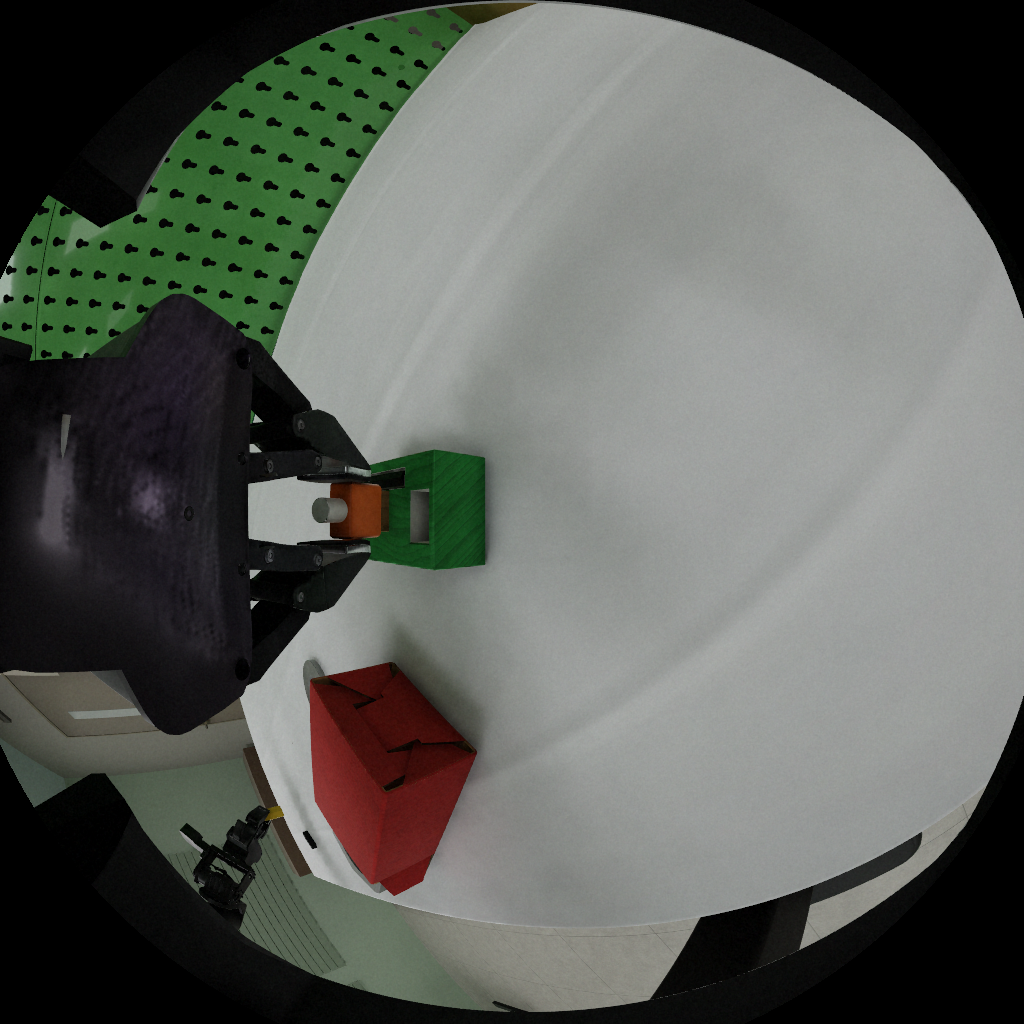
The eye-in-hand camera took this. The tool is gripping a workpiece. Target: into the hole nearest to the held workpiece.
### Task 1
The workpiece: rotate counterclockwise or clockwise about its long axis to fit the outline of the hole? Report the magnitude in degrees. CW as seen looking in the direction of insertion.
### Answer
counterclockwise, 2 deg

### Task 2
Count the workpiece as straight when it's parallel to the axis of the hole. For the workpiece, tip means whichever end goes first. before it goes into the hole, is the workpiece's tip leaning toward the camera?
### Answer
no

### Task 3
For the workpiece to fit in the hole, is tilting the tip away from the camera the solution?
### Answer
No

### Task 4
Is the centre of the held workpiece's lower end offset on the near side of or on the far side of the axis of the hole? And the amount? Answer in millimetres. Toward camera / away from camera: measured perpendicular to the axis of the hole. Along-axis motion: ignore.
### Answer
far side, 8.0 mm

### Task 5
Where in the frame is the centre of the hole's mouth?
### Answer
x=418, y=516

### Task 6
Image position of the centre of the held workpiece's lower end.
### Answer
x=371, y=510

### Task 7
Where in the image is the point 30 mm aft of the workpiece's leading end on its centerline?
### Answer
x=329, y=510

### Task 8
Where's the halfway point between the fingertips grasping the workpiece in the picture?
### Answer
x=345, y=510

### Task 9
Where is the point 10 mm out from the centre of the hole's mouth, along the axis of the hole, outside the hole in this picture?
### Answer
x=401, y=515

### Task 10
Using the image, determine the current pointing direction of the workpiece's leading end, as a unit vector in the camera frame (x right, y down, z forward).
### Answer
[0.24, 0.00, 0.97]

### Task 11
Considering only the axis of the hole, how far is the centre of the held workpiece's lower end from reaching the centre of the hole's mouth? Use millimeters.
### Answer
21.9 mm

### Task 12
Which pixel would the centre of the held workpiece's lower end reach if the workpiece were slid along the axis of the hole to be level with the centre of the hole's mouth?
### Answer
x=409, y=511

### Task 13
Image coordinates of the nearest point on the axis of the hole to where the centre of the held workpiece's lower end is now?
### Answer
x=379, y=515
